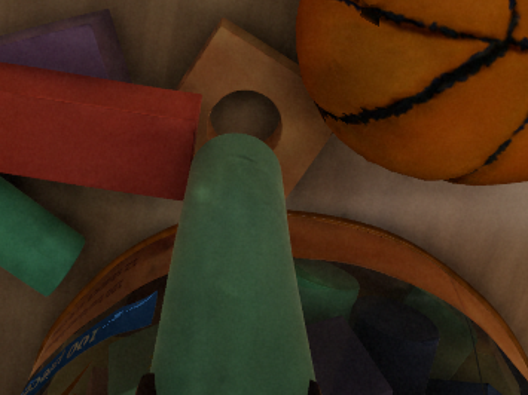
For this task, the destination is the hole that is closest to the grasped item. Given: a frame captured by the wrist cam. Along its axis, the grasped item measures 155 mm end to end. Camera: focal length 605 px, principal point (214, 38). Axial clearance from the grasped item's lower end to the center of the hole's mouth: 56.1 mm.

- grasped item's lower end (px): (235, 174)
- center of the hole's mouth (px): (243, 127)
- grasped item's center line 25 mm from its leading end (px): (235, 205)
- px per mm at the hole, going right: 2.0
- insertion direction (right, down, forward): [0.06, -0.24, 0.97]
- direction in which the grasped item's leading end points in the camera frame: [0.04, -0.22, 0.97]
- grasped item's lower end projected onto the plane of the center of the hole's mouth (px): (238, 122)

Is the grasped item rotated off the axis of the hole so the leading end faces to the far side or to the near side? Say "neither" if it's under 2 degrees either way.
neither

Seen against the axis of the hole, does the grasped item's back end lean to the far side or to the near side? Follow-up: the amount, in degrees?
near side, 1 degree

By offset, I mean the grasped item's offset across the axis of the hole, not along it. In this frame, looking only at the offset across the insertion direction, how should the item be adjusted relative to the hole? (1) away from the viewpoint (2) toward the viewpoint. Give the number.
1

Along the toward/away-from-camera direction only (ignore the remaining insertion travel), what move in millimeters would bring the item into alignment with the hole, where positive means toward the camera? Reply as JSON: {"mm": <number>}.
{"mm": -2.2}

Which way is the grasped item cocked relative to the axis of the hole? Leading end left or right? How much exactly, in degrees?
left, 1 degree

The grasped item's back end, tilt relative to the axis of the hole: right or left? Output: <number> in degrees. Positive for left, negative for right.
-1
